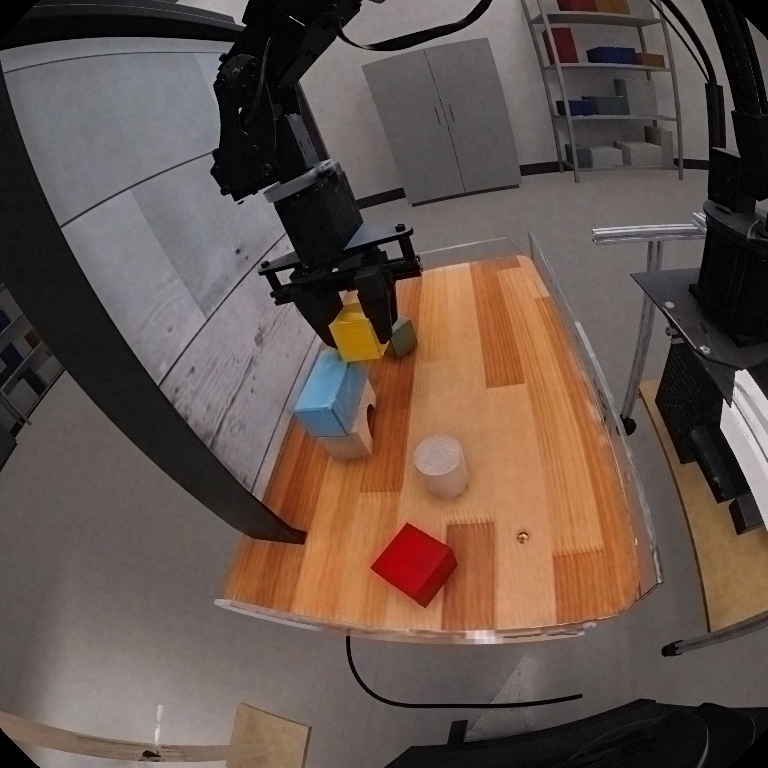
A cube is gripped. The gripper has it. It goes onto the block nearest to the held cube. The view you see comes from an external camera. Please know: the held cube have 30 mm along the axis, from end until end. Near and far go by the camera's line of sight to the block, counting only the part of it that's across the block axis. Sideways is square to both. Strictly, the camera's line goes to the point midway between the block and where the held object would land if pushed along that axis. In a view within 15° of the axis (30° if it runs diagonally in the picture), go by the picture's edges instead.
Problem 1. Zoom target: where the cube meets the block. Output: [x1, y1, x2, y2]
[240, 230, 510, 500]
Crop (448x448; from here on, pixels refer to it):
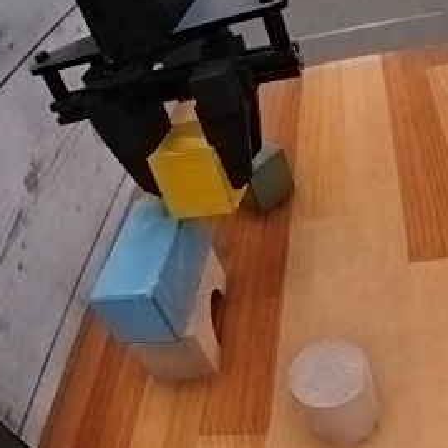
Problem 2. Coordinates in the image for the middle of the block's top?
[141, 242]
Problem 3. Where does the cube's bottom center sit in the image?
[212, 197]
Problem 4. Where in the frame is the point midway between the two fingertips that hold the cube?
[206, 175]
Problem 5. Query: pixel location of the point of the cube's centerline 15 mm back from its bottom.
[201, 166]
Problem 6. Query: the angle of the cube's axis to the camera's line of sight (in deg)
61
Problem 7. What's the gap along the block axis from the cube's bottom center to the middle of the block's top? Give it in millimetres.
3 mm
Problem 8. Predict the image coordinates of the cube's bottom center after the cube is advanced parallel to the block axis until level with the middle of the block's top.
[215, 203]
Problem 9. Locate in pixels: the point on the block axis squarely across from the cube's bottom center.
[138, 236]
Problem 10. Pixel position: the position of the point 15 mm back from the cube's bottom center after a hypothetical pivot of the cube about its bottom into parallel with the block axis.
[200, 168]
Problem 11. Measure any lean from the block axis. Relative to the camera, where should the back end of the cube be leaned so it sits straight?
Toward the camera
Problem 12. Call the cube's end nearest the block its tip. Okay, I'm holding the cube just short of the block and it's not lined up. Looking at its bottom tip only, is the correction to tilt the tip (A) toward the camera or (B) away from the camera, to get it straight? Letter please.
B
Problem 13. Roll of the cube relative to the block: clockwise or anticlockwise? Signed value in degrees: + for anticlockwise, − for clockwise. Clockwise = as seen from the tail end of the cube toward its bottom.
0
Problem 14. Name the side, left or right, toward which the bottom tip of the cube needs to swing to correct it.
right
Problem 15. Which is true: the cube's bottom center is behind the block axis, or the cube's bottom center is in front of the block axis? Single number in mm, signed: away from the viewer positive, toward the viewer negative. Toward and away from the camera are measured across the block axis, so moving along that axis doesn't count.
1
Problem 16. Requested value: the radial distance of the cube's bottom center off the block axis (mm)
34
